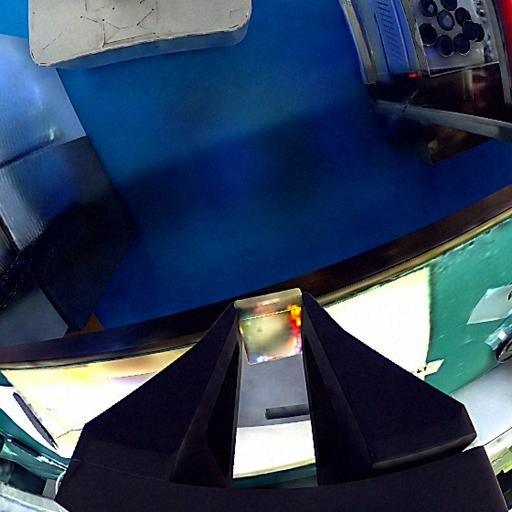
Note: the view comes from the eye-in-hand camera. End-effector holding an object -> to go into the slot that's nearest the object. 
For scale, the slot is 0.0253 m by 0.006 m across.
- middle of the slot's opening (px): (294, 410)
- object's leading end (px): (276, 355)
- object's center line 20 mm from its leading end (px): (271, 323)
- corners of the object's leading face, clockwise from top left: (246, 357), (302, 345), (305, 353), (248, 365)
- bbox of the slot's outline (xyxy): [264, 400, 325, 419]
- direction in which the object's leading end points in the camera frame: [0.13, 0.92, 0.36]
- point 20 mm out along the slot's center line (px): (292, 386)
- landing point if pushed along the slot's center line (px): (280, 383)
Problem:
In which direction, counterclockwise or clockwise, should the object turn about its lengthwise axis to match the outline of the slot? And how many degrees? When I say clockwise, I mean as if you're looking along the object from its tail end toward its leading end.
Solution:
7.6 degrees clockwise
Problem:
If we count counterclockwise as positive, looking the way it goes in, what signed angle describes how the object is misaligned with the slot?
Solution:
7.6°
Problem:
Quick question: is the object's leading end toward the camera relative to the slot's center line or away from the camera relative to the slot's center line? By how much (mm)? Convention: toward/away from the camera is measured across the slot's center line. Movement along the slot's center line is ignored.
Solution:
16.0 mm away
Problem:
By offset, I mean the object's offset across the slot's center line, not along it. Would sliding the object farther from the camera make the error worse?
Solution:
Yes
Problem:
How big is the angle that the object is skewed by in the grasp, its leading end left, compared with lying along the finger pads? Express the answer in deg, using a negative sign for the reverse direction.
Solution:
-3.6
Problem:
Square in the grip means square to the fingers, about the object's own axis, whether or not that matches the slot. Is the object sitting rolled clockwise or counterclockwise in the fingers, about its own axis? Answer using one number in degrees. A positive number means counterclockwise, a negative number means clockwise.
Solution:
10.6
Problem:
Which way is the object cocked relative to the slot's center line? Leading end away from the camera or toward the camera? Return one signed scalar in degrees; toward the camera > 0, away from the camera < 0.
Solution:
-1.7
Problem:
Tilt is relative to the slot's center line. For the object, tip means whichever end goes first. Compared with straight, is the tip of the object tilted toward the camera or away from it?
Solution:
The tip is tilted 1.7° away from the camera.
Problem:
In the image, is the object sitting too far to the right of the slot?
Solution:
No
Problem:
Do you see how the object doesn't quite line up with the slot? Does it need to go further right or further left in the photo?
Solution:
It needs to go further right.
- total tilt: 1.7 degrees
